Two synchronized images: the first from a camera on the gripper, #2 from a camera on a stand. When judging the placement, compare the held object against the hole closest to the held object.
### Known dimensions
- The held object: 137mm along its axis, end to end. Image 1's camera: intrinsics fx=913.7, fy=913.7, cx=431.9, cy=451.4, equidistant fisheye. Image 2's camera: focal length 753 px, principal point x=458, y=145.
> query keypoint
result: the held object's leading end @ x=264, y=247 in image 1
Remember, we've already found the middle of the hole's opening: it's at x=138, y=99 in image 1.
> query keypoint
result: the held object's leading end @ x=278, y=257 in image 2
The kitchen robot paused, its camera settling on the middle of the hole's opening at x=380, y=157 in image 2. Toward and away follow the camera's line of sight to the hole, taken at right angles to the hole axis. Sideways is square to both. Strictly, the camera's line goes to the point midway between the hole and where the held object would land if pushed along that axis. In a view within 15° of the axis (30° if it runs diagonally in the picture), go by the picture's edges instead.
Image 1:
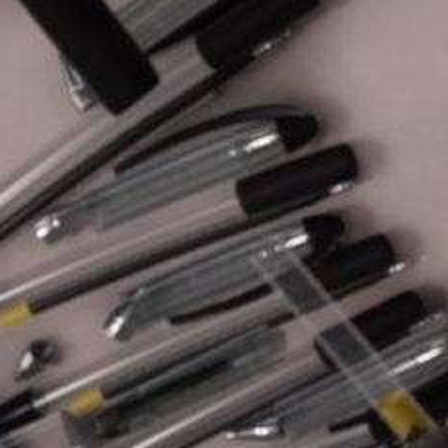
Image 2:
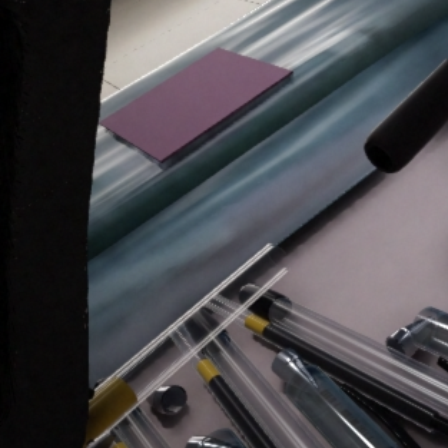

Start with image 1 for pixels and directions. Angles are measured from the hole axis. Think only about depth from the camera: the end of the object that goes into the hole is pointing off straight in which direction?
Away from the camera

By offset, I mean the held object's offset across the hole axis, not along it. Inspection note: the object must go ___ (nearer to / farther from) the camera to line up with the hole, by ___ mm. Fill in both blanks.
Farther from, 3.2 mm

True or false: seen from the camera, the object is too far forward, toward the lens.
True
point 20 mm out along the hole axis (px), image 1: x=222, y=201
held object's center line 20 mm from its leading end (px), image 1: x=347, y=347
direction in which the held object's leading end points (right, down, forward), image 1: [-0.60, -0.72, -0.36]
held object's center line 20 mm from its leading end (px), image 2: x=186, y=336
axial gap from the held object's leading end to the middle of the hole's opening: 28.9 mm
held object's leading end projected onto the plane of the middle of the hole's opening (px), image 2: x=379, y=146
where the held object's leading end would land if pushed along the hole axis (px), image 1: x=141, y=99

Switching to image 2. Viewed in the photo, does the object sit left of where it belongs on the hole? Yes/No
Yes

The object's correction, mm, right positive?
1.5 mm

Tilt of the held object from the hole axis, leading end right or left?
right
